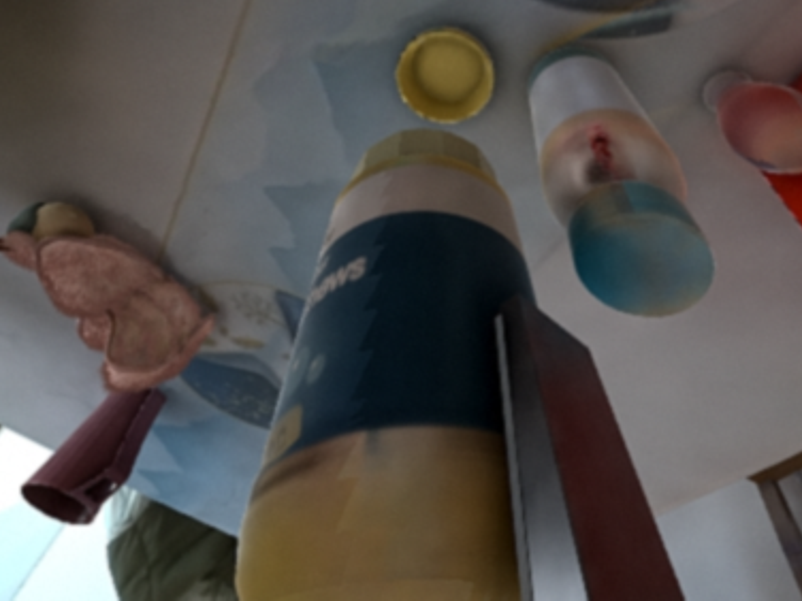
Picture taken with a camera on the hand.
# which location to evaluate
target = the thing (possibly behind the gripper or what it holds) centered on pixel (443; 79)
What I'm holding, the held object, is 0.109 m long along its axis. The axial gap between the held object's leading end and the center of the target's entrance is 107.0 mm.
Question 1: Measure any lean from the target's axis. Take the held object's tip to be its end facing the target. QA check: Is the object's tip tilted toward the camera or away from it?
The tip is tilted 2° toward the camera.
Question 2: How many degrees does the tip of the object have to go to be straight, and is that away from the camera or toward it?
2°, away from the camera
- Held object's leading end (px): (424, 185)
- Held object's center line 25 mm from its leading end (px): (423, 236)
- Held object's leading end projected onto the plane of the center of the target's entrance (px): (452, 80)
